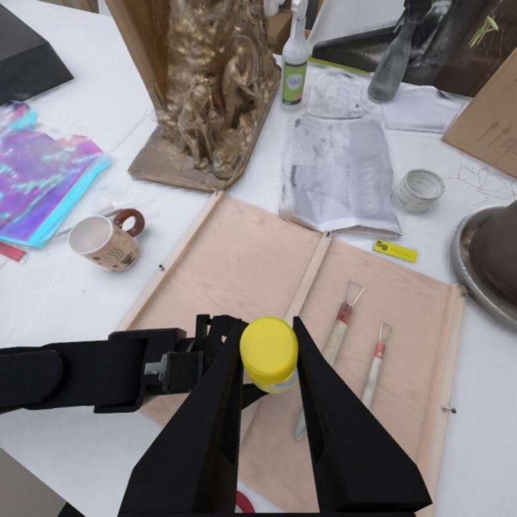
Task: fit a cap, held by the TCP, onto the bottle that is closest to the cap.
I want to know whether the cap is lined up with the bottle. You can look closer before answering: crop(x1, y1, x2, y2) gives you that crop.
crop(210, 320, 330, 440)
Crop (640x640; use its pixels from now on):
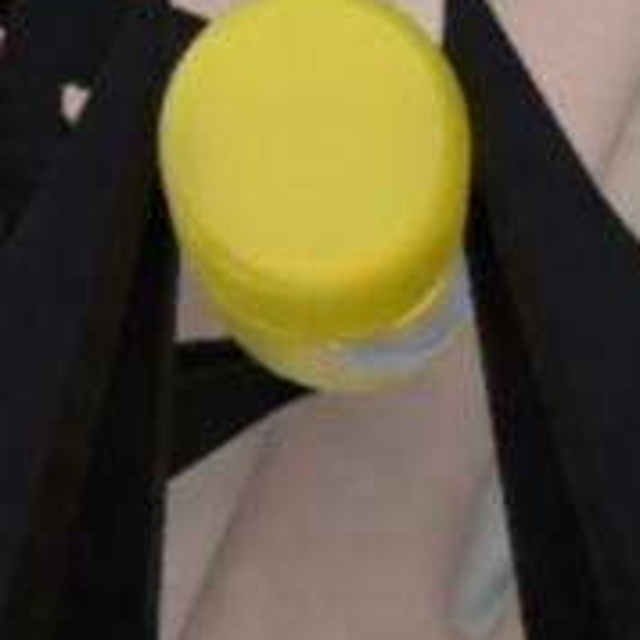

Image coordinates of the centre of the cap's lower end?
(317, 180)

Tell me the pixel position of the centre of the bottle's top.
(377, 248)

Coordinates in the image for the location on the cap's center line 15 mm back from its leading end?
(313, 131)

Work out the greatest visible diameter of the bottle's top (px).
224 px

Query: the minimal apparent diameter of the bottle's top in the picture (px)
200 px

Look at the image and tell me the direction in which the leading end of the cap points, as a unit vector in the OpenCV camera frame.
[0.07, 0.65, 0.76]

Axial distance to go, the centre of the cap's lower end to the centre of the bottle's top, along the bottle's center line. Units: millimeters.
Can't tell exactly from nearly end-on: about 20 to 37 mm. A look from the side would settle it.

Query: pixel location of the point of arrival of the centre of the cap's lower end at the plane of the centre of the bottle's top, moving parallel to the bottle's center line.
(314, 175)

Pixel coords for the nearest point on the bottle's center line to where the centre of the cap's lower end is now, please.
(393, 269)

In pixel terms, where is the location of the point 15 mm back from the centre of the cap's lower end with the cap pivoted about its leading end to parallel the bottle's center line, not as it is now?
(320, 184)

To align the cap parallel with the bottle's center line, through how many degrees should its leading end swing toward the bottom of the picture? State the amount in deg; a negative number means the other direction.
-18

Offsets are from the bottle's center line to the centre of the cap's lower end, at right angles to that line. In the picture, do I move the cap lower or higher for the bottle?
Move it lower in the picture.
